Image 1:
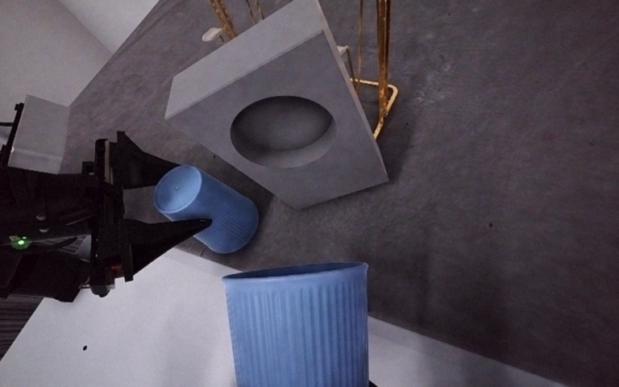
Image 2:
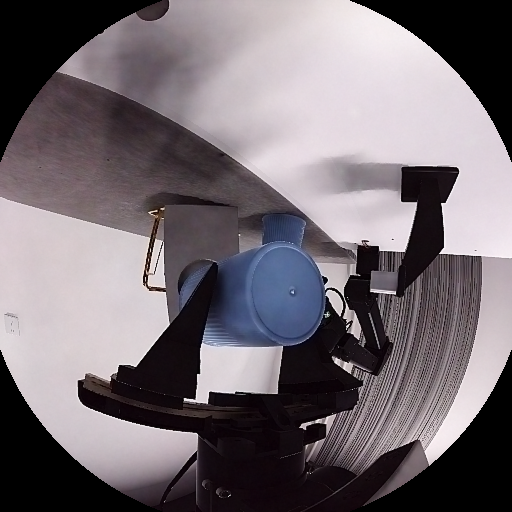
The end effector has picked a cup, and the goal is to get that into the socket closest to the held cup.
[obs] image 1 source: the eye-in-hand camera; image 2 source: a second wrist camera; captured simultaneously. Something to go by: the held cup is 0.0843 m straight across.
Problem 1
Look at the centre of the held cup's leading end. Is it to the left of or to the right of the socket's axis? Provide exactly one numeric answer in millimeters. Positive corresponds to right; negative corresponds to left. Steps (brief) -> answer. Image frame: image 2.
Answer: Leading end at (220, 305), socket at (205, 286)
Gap along the axis ≈ 107.9 mm
Pushed straight in, it lands at (202, 291)
Its miss has a component of 2.4 px left
Scale that way ≈ 0.63 px/mm
Offset = 2.4 / 0.63 = 3.8 mm
Answer: -3.8
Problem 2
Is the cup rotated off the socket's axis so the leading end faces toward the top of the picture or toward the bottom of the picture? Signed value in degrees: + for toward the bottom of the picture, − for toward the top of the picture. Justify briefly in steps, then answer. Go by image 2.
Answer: Leading end at (220, 305)
50 mm back along its center line: (242, 301)
If it were straight, that would be at (236, 317)
The difference has a component of 15.2 px toward the top of the picture
At about 1.26 px/mm, that's 15.2 / 1.26 = 12.1 mm
Its rear end leans asin(12.1 / 50) = 14° that way, so its leading end points toward the bottom of the picture
Answer: 14
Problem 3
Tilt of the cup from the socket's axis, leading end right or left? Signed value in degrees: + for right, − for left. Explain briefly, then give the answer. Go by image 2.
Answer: Leading end at (220, 305)
50 mm back along its center line: (242, 301)
If it were straight, that would be at (236, 317)
The difference has a component of 7.3 px right
At about 1.23 px/mm, that's 7.3 / 1.23 = 5.9 mm
Its rear end leans asin(5.9 / 50) = 7° that way, so its leading end points left
Answer: -7
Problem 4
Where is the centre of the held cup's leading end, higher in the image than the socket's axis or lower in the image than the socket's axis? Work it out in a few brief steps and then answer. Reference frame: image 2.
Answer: Leading end at (220, 305), socket at (205, 286)
Gap along the axis ≈ 107.9 mm
Pushed straight in, it lands at (202, 291)
Its miss has a component of 5.0 px toward the bottom of the picture
Scale that way ≈ 0.64 px/mm
Offset = 5.0 / 0.64 = 7.8 mm
Answer: Lower
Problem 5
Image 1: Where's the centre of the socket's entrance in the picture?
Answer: (284, 138)
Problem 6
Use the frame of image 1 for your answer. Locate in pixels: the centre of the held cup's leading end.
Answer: (296, 268)
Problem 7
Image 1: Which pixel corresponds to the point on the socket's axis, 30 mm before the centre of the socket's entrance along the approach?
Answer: (287, 168)
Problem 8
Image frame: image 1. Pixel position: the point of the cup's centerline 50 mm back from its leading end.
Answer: (303, 362)
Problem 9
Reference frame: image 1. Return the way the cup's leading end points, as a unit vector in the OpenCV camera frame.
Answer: [-0.09, -0.97, 0.22]
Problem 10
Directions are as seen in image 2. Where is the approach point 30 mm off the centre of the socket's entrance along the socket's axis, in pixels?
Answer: (208, 288)
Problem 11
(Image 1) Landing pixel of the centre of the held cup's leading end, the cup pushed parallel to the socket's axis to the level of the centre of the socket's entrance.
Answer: (284, 131)
